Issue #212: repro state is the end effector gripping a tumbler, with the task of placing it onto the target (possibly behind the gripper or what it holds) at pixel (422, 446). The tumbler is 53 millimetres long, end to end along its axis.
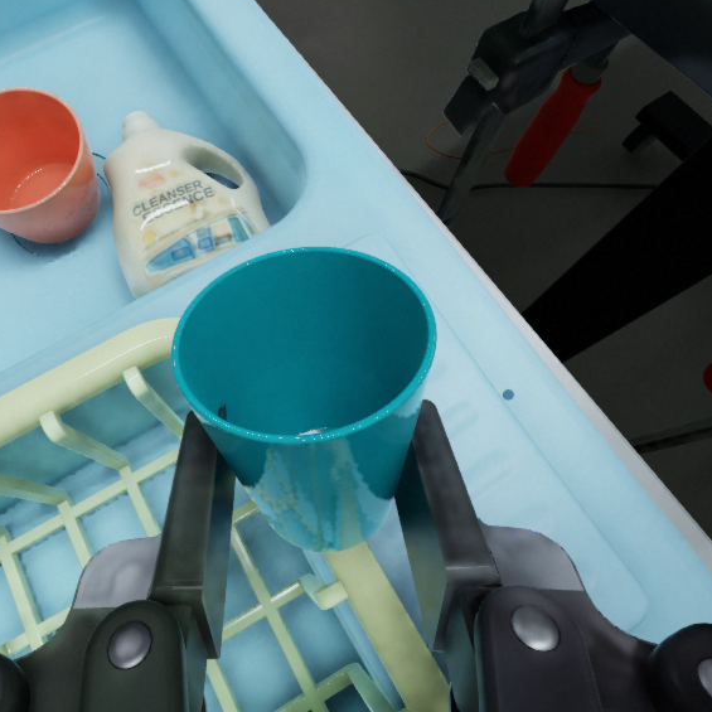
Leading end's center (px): (325, 486)
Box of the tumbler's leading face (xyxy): [259, 429, 394, 554]
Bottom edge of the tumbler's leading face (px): (325, 554)
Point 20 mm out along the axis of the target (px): (442, 433)
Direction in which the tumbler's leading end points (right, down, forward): [0.15, 0.66, 0.74]
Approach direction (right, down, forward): [0.04, 0.32, 0.95]
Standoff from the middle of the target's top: 14.2 mm
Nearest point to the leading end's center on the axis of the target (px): (435, 437)
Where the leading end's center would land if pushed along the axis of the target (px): (322, 490)
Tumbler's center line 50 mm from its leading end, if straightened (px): (342, 460)

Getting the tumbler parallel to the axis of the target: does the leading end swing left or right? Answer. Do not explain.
Left

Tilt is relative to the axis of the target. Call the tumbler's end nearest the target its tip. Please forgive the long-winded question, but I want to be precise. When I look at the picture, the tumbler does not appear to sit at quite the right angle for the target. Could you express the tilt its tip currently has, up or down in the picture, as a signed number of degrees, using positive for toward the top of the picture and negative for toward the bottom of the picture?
-23°

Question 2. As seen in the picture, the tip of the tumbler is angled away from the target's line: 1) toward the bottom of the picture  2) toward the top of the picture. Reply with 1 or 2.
1

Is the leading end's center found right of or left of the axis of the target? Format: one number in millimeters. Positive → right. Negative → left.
-26.2

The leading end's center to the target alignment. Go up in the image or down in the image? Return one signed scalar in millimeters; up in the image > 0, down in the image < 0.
11.0

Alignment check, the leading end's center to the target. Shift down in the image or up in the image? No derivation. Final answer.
Up
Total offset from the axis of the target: 28.4 mm
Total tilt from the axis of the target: 24°
